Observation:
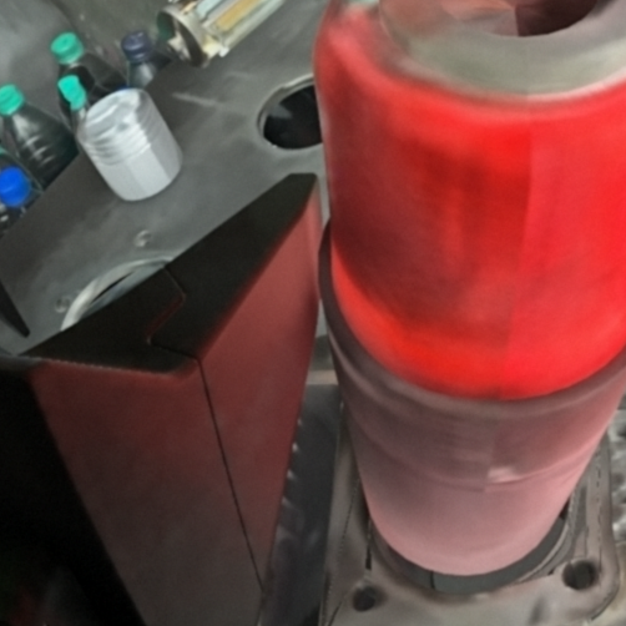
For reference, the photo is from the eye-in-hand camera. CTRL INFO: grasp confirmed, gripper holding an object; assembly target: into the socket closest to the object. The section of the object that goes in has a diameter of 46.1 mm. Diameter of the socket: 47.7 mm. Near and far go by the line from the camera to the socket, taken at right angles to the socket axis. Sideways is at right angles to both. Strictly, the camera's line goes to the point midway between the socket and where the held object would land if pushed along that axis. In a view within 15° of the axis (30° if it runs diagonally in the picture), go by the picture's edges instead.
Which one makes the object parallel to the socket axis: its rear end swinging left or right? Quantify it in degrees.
10.5° left
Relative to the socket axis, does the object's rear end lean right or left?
Right
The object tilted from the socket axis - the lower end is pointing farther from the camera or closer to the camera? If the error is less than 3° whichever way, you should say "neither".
Farther
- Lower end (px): (464, 483)
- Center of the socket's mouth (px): (468, 501)
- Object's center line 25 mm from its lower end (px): (469, 446)
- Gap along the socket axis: 8 mm
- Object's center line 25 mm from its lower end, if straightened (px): (442, 444)
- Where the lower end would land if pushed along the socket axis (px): (470, 493)
